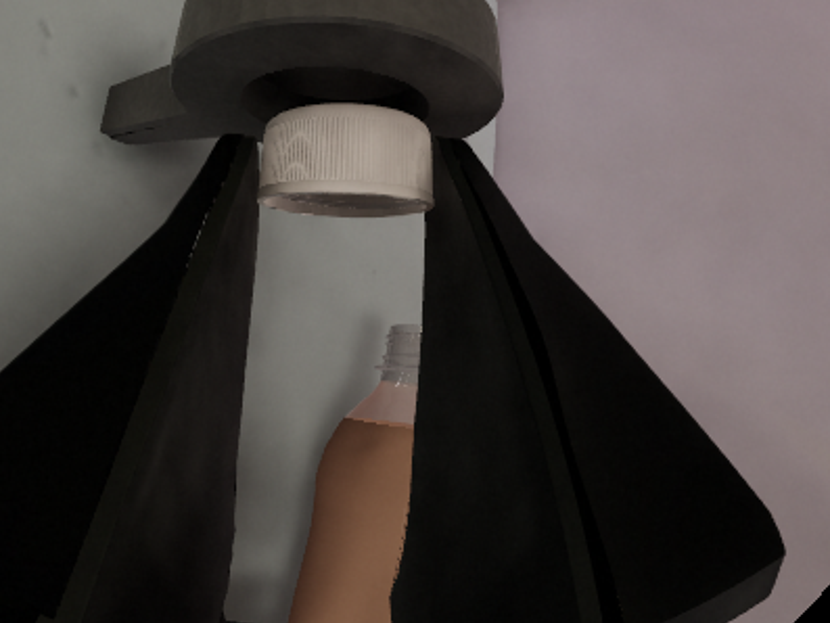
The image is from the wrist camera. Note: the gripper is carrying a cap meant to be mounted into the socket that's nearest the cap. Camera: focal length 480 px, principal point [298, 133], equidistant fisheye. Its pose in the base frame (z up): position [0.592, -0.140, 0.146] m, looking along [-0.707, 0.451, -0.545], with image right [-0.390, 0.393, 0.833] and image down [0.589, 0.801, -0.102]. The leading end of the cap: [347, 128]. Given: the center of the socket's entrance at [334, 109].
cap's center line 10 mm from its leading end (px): [345, 184]
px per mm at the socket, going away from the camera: 2.1
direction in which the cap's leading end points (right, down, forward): [0.06, -0.96, 0.28]
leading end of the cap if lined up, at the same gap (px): [333, 119]
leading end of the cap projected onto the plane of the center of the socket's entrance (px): [348, 119]
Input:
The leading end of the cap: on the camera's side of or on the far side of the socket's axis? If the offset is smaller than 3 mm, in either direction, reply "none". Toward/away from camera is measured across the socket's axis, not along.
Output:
far side
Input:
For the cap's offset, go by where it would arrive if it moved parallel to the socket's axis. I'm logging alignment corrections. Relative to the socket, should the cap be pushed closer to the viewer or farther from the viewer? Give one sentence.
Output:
It should be pushed closer to the viewer.
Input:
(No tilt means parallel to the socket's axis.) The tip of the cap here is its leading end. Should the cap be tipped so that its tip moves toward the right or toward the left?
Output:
Its tip should move toward the right.
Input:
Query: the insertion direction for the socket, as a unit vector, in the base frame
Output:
[-0.81, -0.58, 0.00]
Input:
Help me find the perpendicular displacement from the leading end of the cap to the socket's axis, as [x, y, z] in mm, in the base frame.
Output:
[3.0, -4.1, 0.0]
